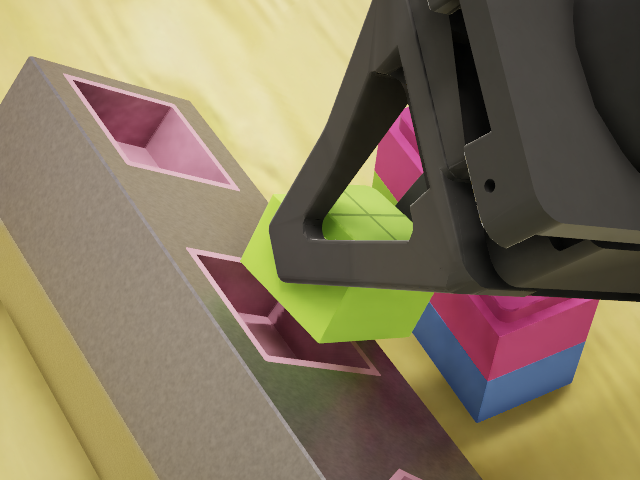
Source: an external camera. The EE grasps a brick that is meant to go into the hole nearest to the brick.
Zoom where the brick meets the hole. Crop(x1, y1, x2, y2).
crop(150, 120, 500, 470)
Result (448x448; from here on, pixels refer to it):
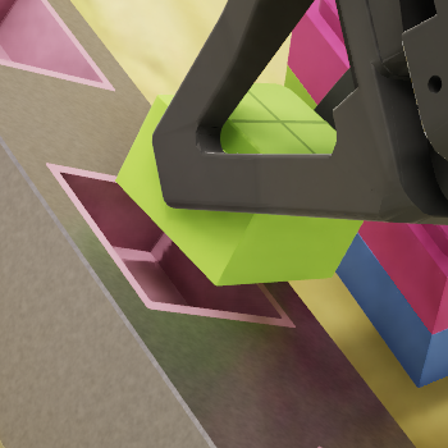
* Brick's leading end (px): (224, 229)
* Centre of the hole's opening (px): (171, 245)
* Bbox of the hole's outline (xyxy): [58, 171, 283, 319]
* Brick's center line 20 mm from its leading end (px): (270, 141)
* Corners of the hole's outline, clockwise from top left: (58, 171), (190, 196), (283, 319), (150, 301)
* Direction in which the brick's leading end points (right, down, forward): [-0.42, 0.81, 0.40]
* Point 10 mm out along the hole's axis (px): (201, 204)
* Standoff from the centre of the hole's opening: 6 mm
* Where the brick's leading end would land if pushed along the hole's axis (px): (206, 253)
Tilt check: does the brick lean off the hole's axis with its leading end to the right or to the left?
Right
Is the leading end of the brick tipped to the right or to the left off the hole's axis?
Right
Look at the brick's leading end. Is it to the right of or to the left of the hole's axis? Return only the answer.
Right
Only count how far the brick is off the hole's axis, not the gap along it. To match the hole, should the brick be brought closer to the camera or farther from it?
Closer
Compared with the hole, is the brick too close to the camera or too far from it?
Too far
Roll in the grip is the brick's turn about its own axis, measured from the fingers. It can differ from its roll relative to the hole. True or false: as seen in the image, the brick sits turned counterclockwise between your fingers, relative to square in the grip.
True
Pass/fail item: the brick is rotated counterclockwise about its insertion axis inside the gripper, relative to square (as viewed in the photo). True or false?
True
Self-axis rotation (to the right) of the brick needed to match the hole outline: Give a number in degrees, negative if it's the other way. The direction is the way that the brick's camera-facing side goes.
-4.8
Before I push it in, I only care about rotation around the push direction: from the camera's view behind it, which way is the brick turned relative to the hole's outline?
Counterclockwise
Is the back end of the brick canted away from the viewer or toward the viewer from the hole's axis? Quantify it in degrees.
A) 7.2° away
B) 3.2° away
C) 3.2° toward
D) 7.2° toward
C
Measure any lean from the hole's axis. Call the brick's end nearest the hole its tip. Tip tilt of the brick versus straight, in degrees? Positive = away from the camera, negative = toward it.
+3.2°
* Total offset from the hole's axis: 9 mm
